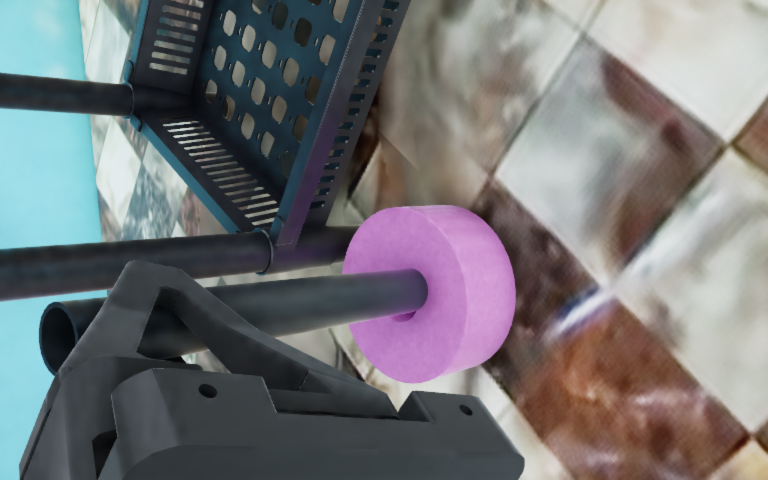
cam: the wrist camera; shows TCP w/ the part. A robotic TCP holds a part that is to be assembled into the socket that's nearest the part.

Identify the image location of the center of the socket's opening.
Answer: [398, 295]
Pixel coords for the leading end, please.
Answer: [409, 289]
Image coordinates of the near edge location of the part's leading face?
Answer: [427, 286]
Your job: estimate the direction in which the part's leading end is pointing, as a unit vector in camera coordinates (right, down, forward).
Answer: [0.60, -0.02, 0.80]
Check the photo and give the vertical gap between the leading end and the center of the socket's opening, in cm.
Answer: 0.40 cm
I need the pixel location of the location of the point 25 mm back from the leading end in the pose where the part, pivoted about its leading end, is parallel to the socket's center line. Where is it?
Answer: [363, 297]
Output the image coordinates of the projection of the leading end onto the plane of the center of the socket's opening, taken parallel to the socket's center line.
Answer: [416, 288]
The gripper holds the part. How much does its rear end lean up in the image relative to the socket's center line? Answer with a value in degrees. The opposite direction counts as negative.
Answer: +1
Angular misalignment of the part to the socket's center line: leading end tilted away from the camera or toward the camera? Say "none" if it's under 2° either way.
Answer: away
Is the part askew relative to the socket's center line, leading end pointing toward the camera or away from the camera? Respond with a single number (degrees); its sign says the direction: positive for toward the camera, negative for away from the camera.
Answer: -9
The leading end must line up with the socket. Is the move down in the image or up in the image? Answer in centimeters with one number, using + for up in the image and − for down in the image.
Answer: -0.16
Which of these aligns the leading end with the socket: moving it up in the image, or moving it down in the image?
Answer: down
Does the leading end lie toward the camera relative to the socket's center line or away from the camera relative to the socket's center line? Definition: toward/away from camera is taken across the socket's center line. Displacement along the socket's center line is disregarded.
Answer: toward
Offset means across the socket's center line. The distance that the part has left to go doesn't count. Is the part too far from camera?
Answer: No
